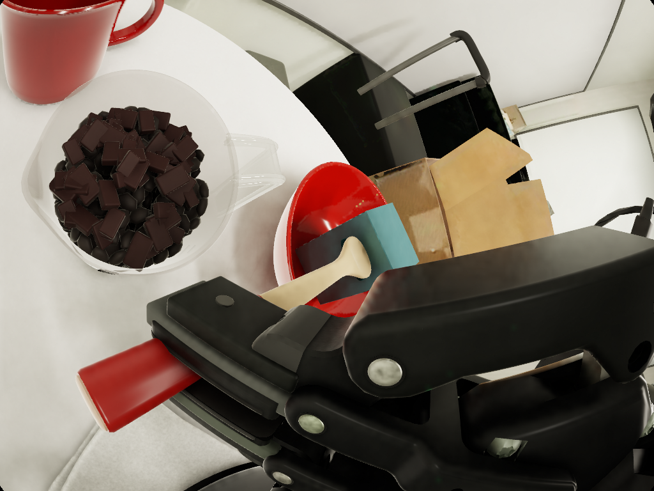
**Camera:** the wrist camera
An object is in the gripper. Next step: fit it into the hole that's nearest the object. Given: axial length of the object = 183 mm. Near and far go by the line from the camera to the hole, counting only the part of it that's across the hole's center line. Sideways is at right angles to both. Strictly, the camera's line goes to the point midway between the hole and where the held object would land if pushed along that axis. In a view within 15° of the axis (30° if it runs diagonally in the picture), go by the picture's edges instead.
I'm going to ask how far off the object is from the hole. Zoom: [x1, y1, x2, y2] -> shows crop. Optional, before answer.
[240, 150, 440, 350]
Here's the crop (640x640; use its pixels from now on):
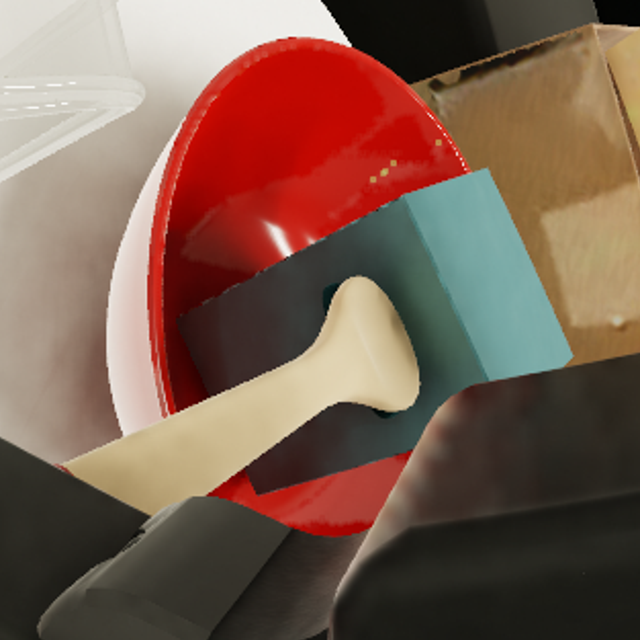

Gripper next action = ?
Swing the object's rear end 14.2 degrees farther from the camera, pivoting on its leading end. Shift the object 12.7 mm farther from the camera. Then push it straight in.
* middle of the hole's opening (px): (360, 351)
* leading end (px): (399, 330)
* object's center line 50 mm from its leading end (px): (315, 380)
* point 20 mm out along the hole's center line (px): (312, 379)
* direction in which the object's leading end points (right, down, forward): [0.42, -0.15, 0.90]

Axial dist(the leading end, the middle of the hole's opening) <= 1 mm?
yes
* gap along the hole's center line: 0.4 mm
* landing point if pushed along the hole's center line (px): (400, 330)
